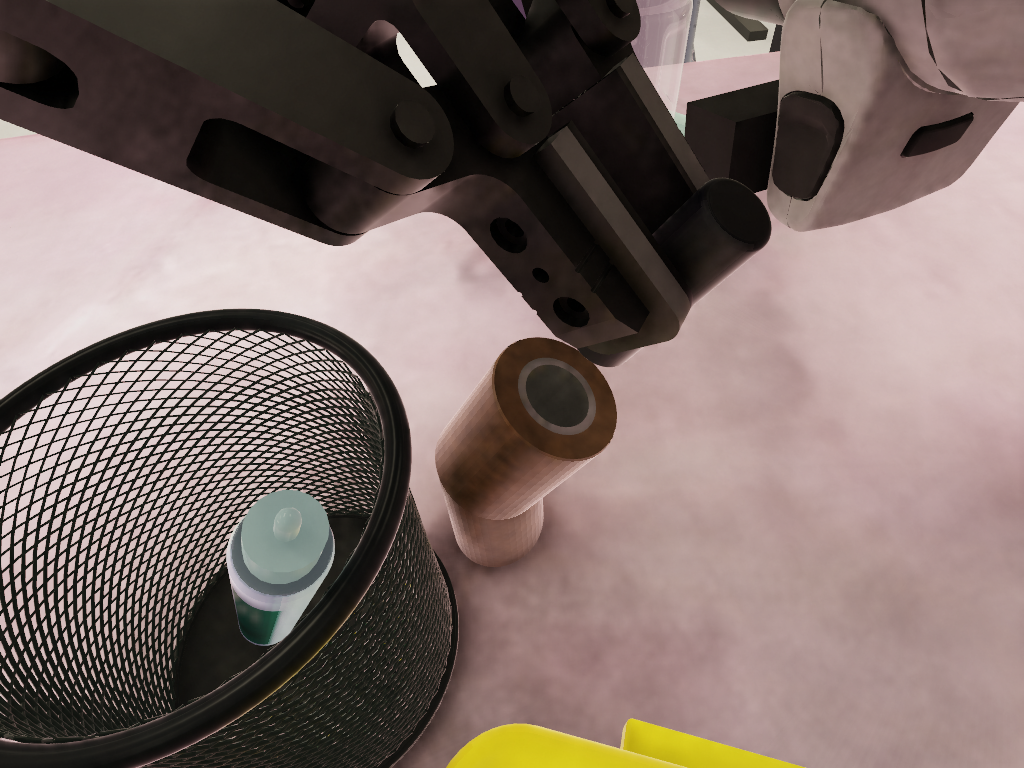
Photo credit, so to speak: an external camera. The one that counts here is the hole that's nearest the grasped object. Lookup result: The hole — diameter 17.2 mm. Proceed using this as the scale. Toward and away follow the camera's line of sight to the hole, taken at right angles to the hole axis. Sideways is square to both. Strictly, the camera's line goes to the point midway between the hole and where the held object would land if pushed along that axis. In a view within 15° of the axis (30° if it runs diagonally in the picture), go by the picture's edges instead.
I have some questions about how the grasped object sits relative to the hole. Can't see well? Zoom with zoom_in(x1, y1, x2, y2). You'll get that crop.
zoom_in(440, 60, 890, 510)
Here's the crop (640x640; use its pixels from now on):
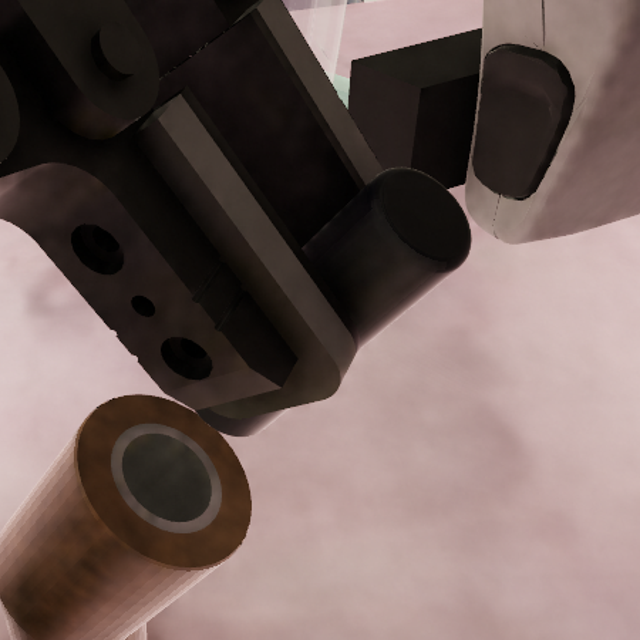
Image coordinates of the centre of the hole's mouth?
(167, 476)
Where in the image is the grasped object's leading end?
(229, 390)
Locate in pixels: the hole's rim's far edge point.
(192, 450)
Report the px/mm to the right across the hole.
5.9
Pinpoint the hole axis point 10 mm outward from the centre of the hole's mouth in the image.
(197, 446)
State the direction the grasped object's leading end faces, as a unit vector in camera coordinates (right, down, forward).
[-0.36, 0.37, 0.86]
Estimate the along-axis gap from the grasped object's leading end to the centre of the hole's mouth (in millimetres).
21.4
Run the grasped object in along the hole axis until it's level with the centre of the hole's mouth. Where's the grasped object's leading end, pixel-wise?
(163, 460)
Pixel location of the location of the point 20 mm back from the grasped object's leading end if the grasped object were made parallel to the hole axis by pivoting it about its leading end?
(309, 307)
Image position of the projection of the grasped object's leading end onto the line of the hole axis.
(235, 407)
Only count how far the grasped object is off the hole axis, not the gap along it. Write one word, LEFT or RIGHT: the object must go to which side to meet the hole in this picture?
RIGHT
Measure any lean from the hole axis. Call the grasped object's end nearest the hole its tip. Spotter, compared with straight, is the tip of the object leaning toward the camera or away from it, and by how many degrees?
Away from the camera, 9°
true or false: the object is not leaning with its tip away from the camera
false
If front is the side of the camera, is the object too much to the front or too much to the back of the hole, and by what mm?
Too much to the back, 2.1 mm.
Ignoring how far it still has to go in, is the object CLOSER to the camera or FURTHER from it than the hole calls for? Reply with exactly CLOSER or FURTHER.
FURTHER
